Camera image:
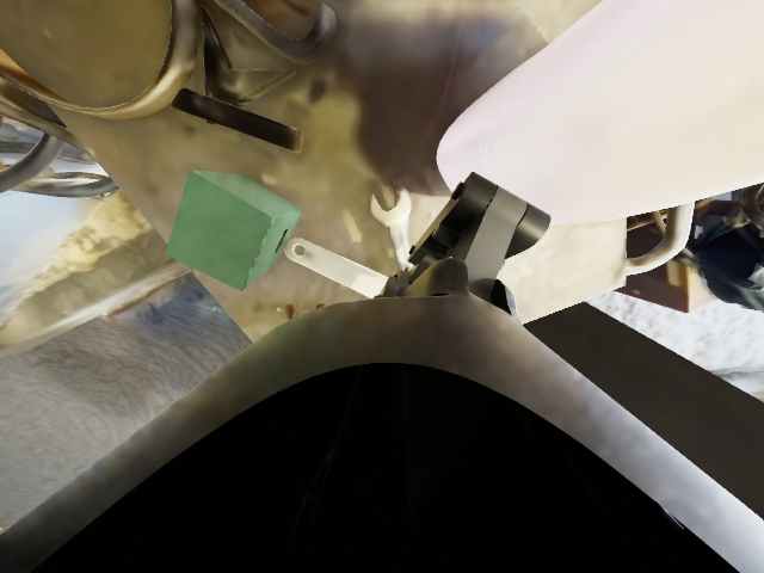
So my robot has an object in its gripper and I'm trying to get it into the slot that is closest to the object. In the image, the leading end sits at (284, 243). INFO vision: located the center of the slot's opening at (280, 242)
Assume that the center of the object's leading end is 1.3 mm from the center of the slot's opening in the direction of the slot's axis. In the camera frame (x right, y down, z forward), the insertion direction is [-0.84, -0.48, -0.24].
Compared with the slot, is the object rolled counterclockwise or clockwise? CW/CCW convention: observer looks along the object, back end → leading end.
Clockwise
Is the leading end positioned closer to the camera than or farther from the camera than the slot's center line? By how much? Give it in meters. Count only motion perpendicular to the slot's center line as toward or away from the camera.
Unclear from this view: probably between 0.0060 m closer and 0.0080 m farther. A closer look or another angle would help.
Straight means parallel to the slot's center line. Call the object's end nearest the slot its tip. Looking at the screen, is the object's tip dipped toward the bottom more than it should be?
Yes
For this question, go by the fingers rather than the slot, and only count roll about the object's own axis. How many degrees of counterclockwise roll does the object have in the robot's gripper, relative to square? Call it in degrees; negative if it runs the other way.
-9
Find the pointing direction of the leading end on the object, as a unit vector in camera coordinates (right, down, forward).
[-0.88, -0.41, -0.23]
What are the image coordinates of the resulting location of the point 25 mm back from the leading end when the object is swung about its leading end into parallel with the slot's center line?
(320, 263)
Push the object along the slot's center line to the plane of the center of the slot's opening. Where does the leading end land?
(282, 242)
